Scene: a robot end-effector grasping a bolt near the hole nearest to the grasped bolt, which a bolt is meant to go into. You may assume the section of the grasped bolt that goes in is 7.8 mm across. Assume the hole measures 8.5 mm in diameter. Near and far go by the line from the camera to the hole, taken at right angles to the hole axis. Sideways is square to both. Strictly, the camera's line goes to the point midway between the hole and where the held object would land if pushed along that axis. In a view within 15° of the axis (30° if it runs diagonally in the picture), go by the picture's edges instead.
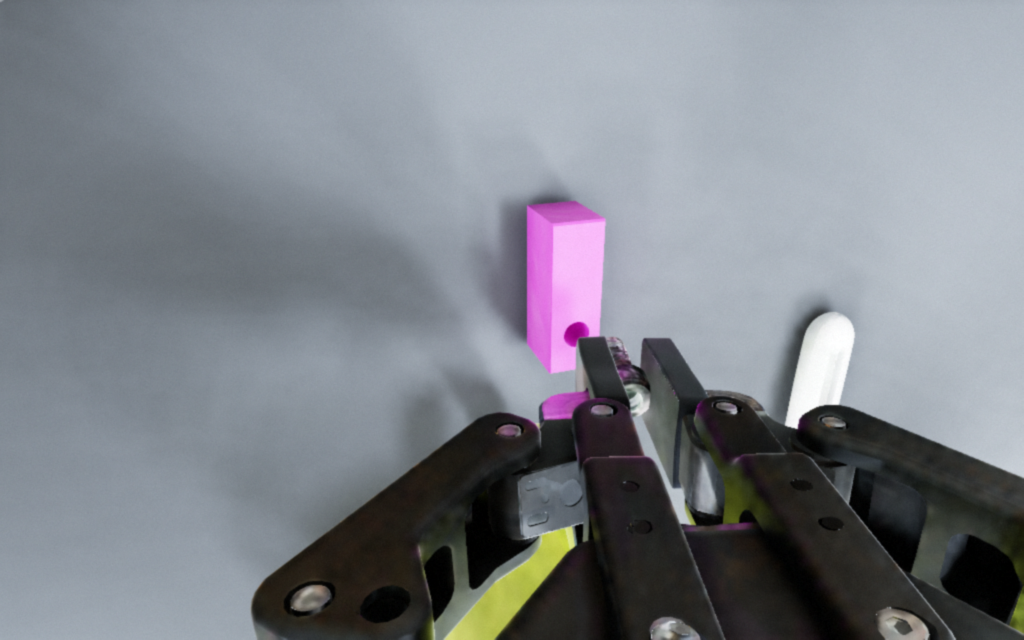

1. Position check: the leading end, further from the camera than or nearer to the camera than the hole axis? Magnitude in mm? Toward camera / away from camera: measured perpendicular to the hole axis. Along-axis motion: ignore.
1.3 mm nearer

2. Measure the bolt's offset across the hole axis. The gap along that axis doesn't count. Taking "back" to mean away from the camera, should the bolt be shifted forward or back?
back

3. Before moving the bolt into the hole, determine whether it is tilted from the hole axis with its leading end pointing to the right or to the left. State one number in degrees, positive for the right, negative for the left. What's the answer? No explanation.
14.9

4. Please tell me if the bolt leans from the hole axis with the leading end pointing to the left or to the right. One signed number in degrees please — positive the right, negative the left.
14.9

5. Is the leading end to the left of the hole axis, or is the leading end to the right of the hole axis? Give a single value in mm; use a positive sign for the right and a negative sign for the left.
4.3
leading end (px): [610, 348]
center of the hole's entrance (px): [576, 334]
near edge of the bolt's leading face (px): [602, 339]
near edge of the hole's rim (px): [568, 326]
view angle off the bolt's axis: 35.9 deg
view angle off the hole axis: 34.8 deg
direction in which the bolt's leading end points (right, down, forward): [-0.06, -0.52, 0.85]
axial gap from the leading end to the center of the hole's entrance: 18.5 mm
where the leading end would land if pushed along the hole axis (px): [584, 322]
